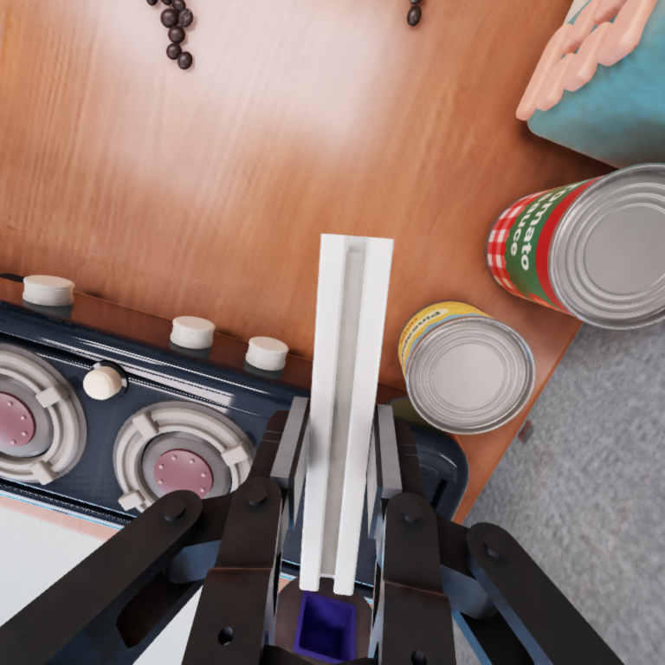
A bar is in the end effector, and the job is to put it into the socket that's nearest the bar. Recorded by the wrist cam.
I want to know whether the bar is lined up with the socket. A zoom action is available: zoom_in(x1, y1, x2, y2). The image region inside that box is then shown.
zoom_in(130, 315, 480, 665)
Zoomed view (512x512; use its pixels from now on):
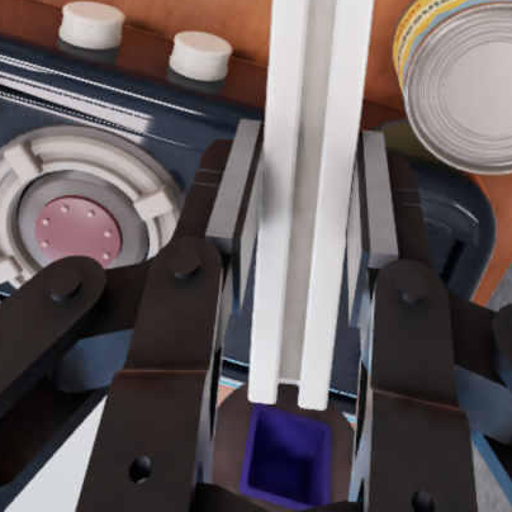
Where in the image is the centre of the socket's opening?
(288, 456)
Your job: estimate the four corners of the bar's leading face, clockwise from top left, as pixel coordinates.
(257, 334), (327, 342), (326, 410), (246, 401)
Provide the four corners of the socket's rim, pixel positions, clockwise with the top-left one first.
(258, 409), (325, 429), (322, 509), (246, 486)
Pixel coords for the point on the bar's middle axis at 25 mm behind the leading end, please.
(296, 297)
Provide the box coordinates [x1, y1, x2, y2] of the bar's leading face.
[246, 334, 327, 410]
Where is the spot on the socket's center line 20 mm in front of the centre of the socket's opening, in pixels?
(306, 407)
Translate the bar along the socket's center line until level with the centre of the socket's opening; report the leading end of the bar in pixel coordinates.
(260, 453)
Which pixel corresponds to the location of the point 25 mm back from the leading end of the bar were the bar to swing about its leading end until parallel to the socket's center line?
(314, 300)
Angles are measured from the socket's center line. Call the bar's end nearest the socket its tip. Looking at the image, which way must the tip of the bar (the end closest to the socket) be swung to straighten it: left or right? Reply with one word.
left
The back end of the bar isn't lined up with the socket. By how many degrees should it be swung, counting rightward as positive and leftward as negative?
+11°
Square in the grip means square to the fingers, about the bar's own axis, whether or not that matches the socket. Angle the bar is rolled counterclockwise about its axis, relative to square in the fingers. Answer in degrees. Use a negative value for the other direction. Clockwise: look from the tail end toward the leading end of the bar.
0
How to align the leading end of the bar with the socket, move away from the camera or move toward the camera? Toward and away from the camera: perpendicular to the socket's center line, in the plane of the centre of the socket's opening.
away
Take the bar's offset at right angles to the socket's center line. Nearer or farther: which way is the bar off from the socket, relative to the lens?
Nearer
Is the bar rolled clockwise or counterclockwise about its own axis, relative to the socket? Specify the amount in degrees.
counterclockwise, 1 degree
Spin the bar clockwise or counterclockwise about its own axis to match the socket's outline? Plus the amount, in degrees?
clockwise, 1 degree
